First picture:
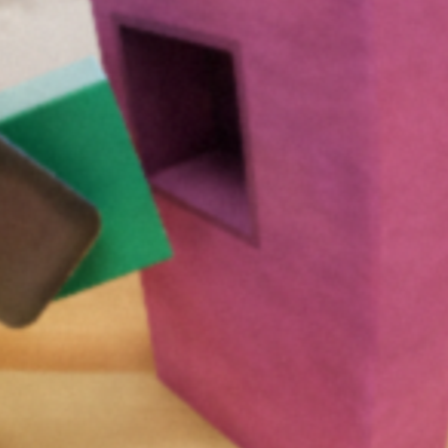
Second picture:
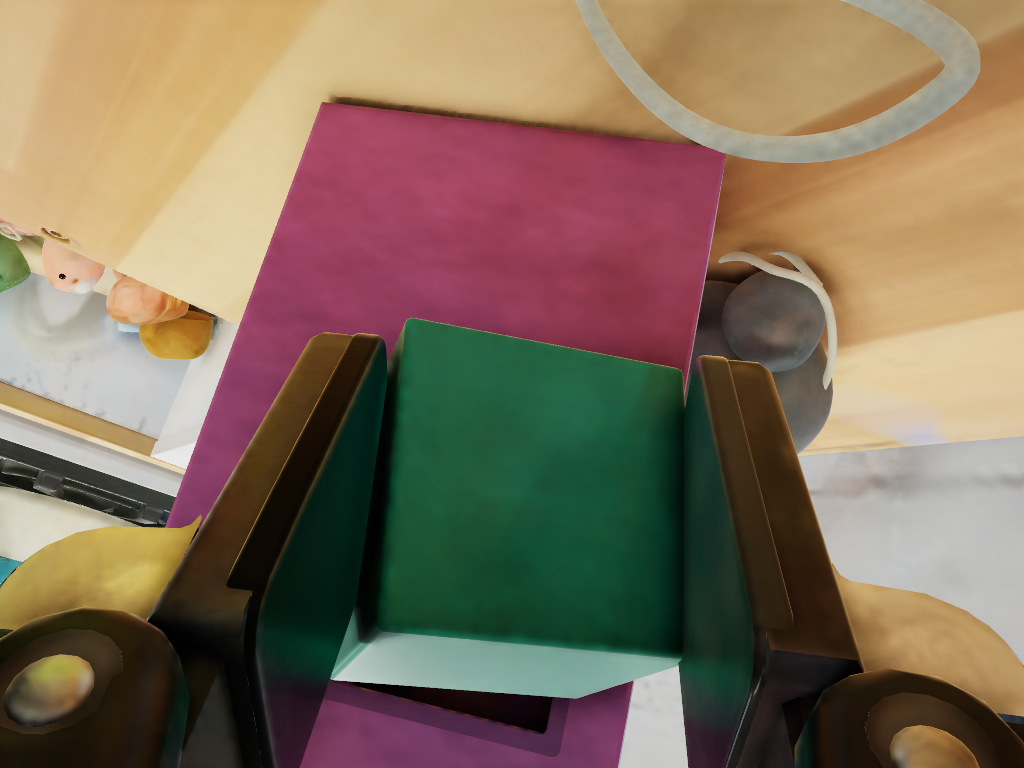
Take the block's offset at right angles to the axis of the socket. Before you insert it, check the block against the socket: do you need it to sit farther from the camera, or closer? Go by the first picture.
Closer
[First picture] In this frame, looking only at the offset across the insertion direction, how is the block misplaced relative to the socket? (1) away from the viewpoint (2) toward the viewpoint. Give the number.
1
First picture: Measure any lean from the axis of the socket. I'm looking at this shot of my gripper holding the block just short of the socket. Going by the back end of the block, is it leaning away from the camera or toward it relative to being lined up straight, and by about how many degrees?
Away from the camera, 26°
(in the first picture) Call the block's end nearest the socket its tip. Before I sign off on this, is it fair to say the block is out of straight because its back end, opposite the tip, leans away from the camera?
Yes
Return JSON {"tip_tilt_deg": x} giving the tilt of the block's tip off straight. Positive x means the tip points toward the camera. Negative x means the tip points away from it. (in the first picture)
{"tip_tilt_deg": 26}
